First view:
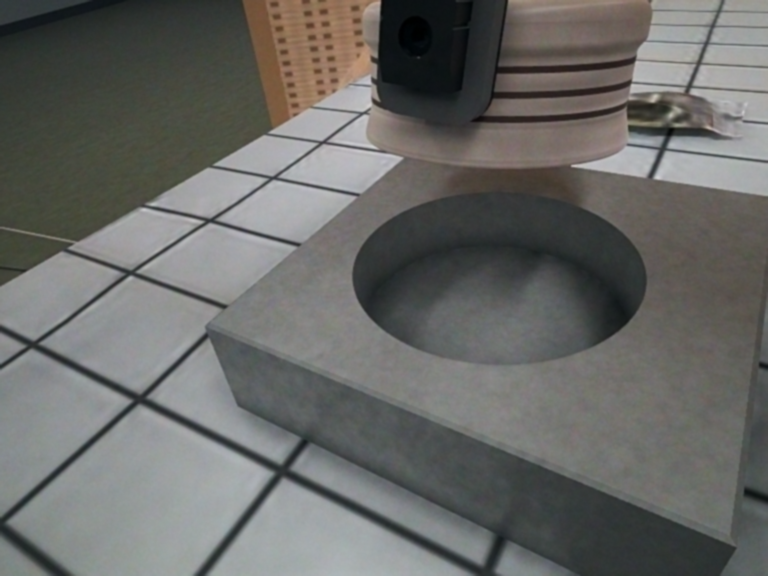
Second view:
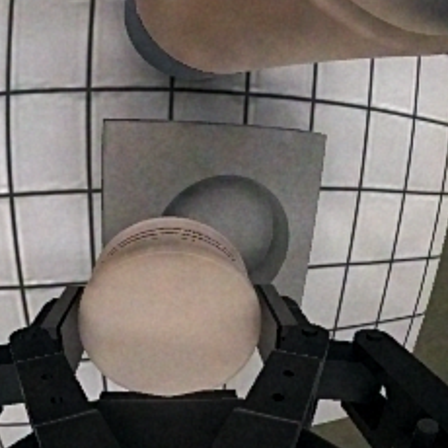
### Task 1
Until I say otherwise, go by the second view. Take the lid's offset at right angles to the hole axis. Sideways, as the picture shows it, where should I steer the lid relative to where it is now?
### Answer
Further right
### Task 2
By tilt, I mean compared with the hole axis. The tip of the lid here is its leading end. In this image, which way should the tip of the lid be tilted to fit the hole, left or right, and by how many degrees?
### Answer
Left, 11 degrees
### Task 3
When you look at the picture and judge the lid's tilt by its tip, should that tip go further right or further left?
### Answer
The tip should go further left.
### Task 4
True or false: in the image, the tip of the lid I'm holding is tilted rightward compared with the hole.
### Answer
True
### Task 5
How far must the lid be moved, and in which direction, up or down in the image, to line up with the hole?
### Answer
10 mm up
